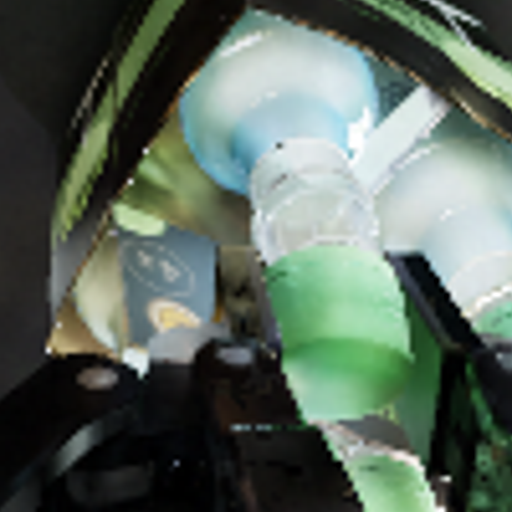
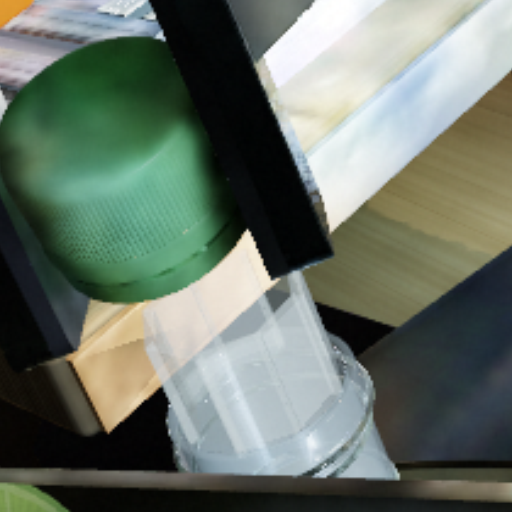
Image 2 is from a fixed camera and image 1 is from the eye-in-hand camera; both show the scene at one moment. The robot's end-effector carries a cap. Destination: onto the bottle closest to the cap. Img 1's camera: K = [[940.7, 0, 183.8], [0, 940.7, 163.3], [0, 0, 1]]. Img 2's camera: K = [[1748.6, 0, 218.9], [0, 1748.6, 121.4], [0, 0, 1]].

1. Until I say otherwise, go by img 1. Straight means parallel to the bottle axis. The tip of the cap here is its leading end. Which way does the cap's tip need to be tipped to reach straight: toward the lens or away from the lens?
Away from the lens, by 12°.
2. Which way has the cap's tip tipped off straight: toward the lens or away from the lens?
Toward the lens, by 12°.
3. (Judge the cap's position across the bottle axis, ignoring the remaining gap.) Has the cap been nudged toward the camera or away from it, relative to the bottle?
Toward it
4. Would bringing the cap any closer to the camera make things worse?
Yes
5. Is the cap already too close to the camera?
Yes
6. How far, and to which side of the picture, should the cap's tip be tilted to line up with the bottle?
7° to the left
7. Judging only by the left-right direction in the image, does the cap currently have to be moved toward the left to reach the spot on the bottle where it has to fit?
No
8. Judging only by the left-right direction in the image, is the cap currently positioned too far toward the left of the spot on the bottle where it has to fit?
Yes
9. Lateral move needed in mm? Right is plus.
1.9 mm
